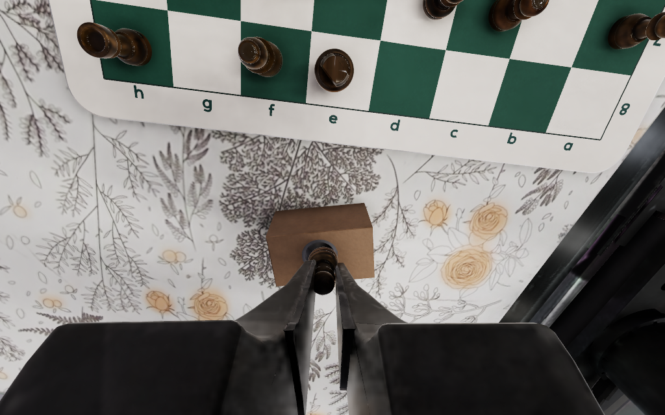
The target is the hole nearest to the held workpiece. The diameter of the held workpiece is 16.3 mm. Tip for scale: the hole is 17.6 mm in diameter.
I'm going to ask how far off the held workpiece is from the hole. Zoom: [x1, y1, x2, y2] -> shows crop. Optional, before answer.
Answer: [260, 200, 380, 320]
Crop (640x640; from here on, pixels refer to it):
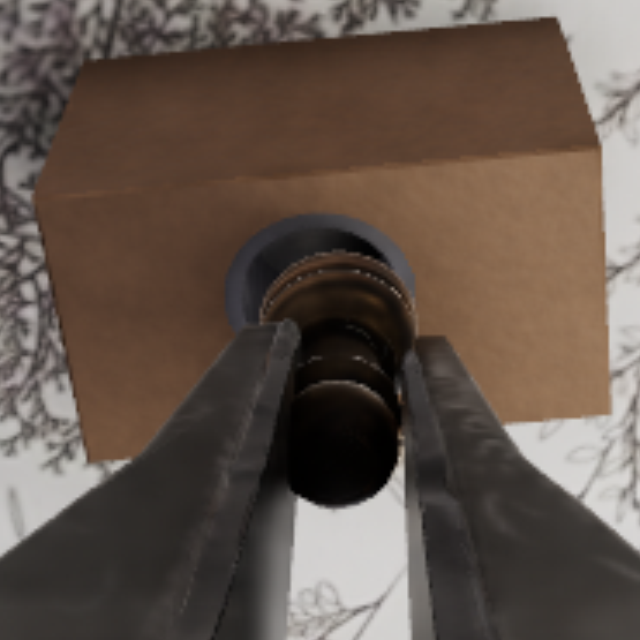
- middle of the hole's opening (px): (320, 296)
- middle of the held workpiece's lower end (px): (338, 322)
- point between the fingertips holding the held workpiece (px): (335, 314)
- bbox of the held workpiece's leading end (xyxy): [260, 250, 416, 393]
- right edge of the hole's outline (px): (399, 297)
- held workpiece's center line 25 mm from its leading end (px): (336, 452)
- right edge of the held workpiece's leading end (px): (416, 323)
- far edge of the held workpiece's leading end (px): (337, 393)
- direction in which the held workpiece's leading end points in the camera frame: [-0.03, -0.28, 0.96]
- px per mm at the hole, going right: 9.0
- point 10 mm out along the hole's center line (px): (319, 349)
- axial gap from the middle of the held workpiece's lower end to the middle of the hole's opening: 11 mm
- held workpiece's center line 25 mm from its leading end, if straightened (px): (337, 482)
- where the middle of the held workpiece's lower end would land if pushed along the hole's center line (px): (338, 269)

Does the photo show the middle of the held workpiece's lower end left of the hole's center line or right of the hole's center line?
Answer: right

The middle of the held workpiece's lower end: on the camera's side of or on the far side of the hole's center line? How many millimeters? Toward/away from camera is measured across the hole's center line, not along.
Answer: camera's side, 4 mm

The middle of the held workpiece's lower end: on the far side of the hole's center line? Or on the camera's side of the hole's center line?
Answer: camera's side

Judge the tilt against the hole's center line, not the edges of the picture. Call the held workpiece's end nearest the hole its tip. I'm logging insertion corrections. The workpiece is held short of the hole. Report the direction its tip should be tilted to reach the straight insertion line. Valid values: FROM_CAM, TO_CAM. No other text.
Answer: TO_CAM

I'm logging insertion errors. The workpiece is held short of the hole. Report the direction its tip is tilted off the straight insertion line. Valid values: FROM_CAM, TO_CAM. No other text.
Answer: FROM_CAM
